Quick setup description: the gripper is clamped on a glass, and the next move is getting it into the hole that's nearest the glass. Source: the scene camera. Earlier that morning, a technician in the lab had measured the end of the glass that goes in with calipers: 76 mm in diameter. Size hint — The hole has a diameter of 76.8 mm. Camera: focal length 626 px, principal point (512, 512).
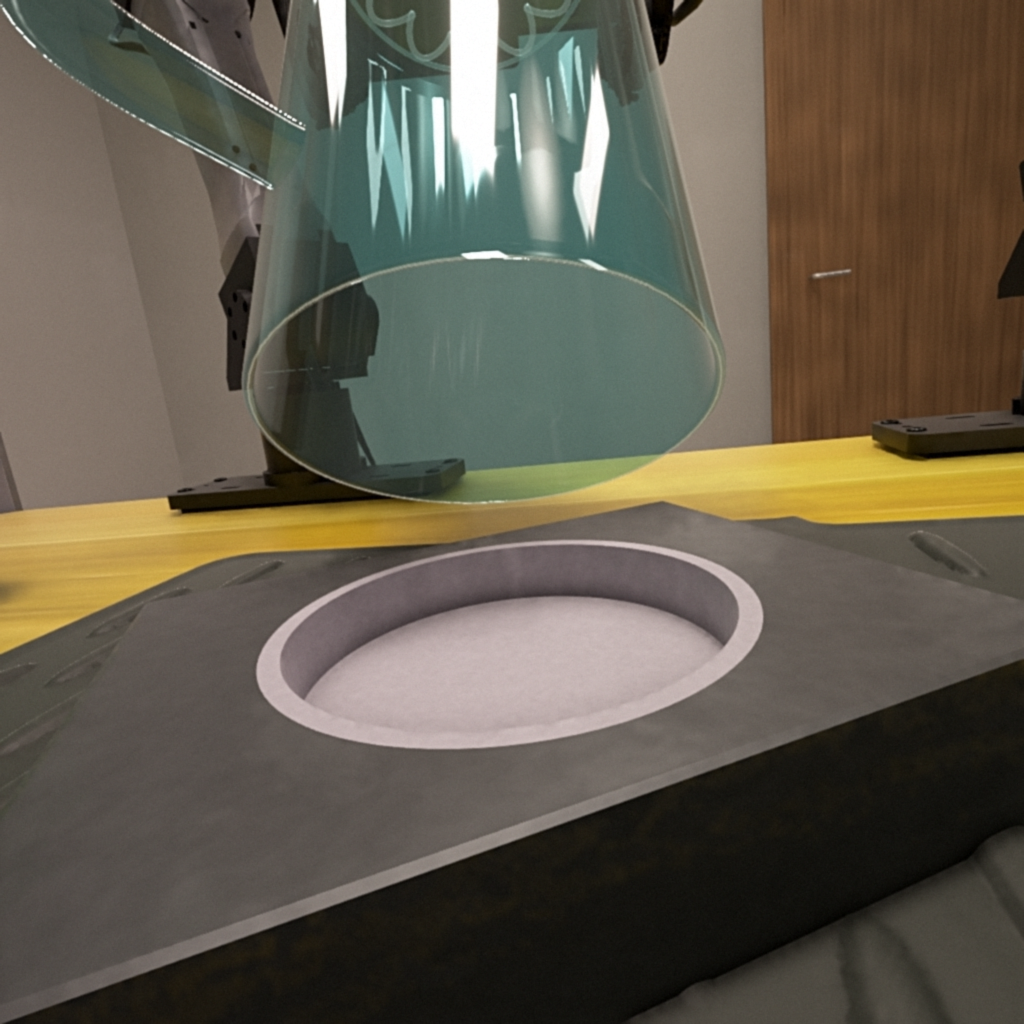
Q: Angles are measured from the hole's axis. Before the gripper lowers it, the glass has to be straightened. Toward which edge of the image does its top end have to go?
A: Left

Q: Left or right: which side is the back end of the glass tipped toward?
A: Right

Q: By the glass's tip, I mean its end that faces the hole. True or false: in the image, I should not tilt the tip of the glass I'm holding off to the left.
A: True

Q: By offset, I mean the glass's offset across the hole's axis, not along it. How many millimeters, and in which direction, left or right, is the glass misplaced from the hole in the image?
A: 0.7 mm, right

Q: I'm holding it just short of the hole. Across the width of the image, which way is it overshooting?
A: To the right.

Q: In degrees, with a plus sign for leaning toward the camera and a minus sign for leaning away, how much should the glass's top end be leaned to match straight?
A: +33°

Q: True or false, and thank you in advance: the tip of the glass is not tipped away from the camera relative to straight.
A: True

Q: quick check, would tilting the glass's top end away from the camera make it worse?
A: yes
